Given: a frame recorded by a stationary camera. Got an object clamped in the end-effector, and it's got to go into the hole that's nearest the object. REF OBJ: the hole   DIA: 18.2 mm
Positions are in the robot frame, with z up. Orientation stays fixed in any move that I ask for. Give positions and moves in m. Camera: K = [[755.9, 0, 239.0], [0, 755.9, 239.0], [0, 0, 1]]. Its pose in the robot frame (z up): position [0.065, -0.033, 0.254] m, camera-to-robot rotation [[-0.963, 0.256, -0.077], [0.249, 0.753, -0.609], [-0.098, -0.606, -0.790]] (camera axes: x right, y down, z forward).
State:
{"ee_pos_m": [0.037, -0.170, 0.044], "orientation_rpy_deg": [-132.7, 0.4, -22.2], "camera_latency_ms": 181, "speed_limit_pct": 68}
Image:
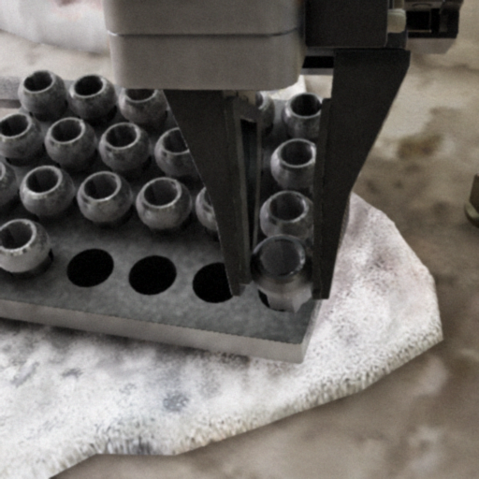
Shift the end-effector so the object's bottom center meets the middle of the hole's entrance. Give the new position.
[0.037, -0.175, 0.038]
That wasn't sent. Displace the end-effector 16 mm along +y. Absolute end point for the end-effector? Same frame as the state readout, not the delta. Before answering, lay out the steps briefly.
Now at [0.037, -0.170, 0.044]
Move by [0.000, 0.016, 0.000]
x: 0.037 + 0.000 = 0.037
y: -0.170 + 0.016 = -0.154
z: 0.044 + 0.000 = 0.044
Final answer: [0.037, -0.154, 0.044]
